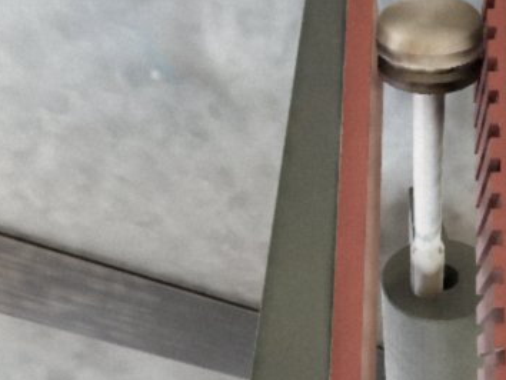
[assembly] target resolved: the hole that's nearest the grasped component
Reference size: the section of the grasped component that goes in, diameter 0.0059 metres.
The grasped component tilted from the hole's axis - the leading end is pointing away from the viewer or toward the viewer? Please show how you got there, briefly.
Leading end at [427, 286]
50 mm back along its center line: [429, 54]
If it were straight, that would be at [429, 33]
The difference has a component of 18.2 px toward the viewer
At about 2.9 px/mm, that's 18.2 / 2.9 = 6.3 mm
Its tail end leans asin(6.3 / 50) = 7° that way, so its leading end points away from the viewer
Final answer: away
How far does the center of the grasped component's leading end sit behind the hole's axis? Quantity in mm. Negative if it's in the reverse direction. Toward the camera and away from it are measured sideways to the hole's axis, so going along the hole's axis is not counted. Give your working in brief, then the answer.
Leading end at [427, 286], hole at [440, 276]
Gap along the axis ≈ 1.6 mm
Pushed straight in, it lands at [427, 292]
Its miss has a component of 15.8 px toward the viewer
Scale that way ≈ 3.64 px/mm
Offset = 15.8 / 3.64 = 4.3 mm
Final answer: -4.3
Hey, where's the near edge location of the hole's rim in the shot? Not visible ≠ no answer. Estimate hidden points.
[440, 290]
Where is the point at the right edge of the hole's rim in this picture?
[459, 277]
